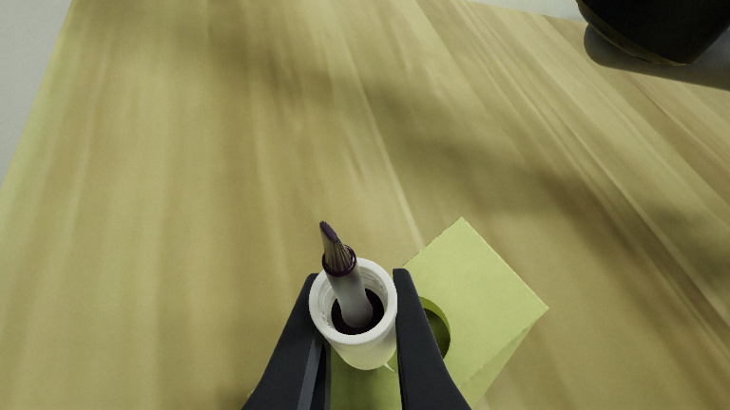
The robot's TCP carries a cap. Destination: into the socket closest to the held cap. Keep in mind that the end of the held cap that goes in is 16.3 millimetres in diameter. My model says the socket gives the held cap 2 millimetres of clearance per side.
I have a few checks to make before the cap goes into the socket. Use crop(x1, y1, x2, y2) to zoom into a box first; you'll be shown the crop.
crop(220, 120, 510, 410)
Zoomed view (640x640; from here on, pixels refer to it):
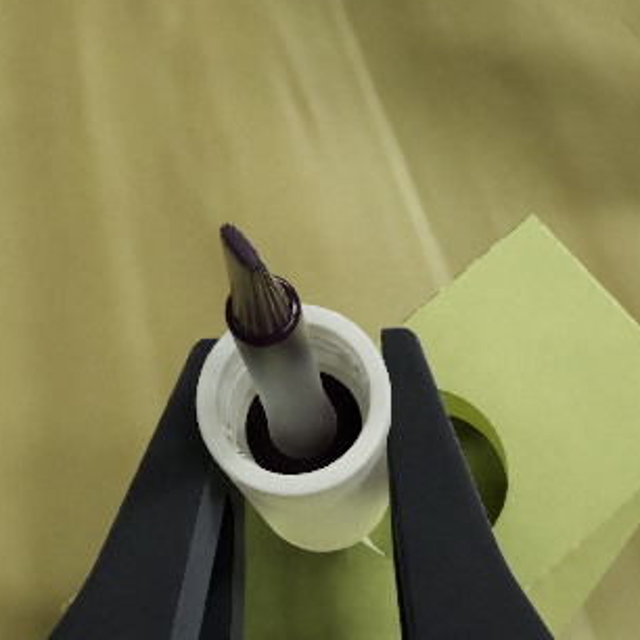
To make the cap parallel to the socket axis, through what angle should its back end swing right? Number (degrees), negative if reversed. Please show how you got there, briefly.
Leading end at (323, 481)
50 mm back along its center line: (282, 368)
If it were straight, that would be at (238, 417)
The difference has a component of 42.4 px right
At about 12.44 px/mm, that's 42.4 / 12.44 = 3.4 mm
Its back end leans asin(3.4 / 50) = 4° that way, so its leading end points left
Final answer: -4
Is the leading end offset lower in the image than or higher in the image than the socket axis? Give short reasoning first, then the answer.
Leading end at (323, 481), socket at (420, 473)
Gap along the axis ≈ 2.8 mm
Pushed straight in, it lands at (327, 484)
Its miss has a component of 9.0 px down in the image
Scale that way ≈ 8.7 px/mm
Offset = 9.0 / 8.7 = 1.0 mm
Final answer: Lower
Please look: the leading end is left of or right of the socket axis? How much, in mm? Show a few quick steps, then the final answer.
Leading end at (323, 481), socket at (420, 473)
Gap along the axis ≈ 2.8 mm
Pushed straight in, it lands at (327, 484)
Its miss has a component of 93.7 px left
Scale that way ≈ 8.49 px/mm
Offset = 93.7 / 8.49 = 11.0 mm
Final answer: Left, 11.0 mm
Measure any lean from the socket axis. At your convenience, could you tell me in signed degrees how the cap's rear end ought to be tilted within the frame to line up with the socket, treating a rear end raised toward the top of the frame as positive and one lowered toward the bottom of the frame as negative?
-4°
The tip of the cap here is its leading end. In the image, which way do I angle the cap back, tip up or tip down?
Tip up
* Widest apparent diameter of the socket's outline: 178 px
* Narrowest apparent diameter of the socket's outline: 173 px
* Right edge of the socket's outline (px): (508, 472)
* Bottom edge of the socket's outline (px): (422, 564)
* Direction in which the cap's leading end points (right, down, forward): [0.07, 0.39, 0.92]
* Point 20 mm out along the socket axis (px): (408, 452)
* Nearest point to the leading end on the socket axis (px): (419, 471)
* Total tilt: 6°
